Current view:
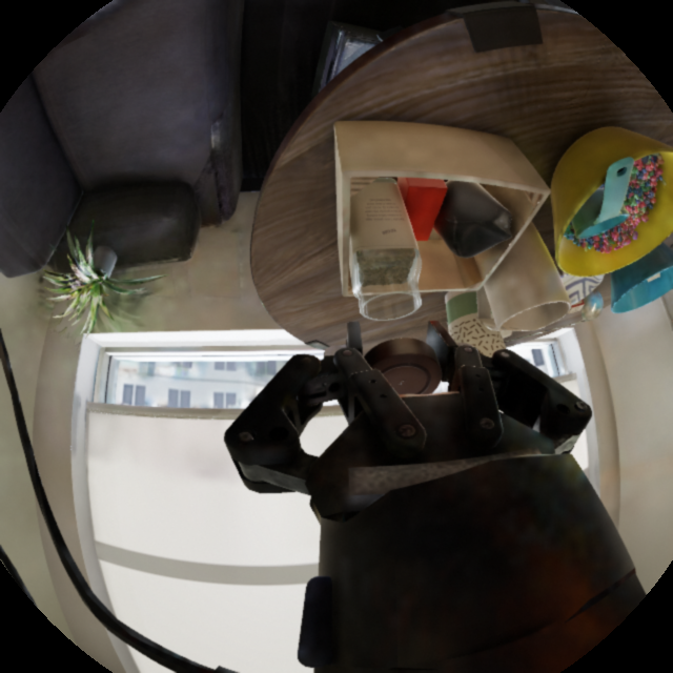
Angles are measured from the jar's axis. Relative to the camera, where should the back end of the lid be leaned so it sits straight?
Away from the camera
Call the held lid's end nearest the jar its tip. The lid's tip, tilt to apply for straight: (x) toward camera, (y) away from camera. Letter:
x
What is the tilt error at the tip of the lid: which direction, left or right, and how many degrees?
Left, 2°
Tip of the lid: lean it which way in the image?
Right
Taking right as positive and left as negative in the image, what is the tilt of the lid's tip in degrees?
-2°
